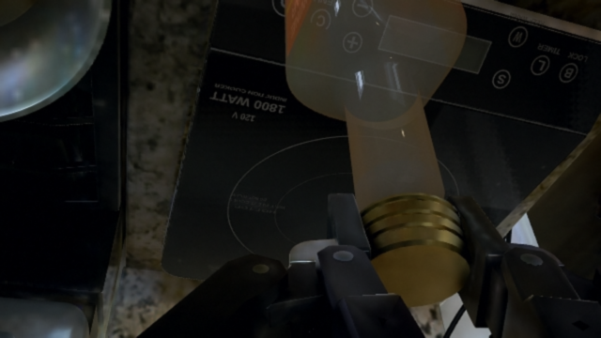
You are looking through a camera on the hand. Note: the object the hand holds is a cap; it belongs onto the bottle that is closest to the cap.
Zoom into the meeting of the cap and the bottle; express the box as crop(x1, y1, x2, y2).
crop(320, 158, 500, 338)
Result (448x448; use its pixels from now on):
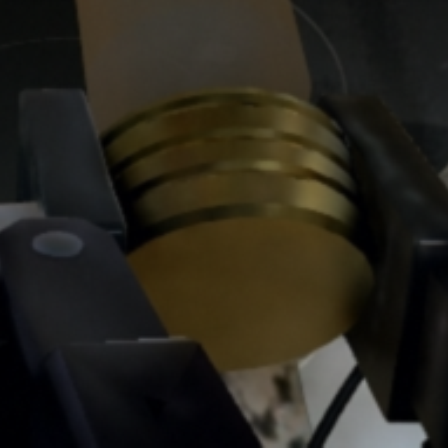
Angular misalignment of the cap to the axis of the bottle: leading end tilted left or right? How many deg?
right, 0.7°
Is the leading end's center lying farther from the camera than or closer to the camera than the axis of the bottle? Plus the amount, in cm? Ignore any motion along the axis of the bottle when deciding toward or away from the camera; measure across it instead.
farther, 0.72 cm
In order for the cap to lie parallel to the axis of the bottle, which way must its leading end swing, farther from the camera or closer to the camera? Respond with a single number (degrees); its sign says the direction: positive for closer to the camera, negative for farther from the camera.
4.0
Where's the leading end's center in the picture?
(212, 176)
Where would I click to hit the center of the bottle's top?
(199, 102)
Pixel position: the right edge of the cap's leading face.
(351, 155)
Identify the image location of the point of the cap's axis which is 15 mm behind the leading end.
(231, 287)
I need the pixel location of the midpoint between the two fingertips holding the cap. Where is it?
(191, 166)
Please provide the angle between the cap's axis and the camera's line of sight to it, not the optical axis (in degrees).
52.3°
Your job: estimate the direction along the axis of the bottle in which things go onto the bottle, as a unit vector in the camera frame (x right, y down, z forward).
[-0.03, -0.75, 0.66]
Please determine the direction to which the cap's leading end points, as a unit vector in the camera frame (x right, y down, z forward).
[0.00, -0.71, 0.70]
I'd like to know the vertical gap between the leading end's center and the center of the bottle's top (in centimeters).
0.53 cm
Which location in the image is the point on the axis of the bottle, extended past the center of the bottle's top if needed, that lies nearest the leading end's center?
(206, 140)
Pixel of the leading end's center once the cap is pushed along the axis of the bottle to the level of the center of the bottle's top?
(205, 139)
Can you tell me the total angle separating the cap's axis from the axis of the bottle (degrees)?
4.1°
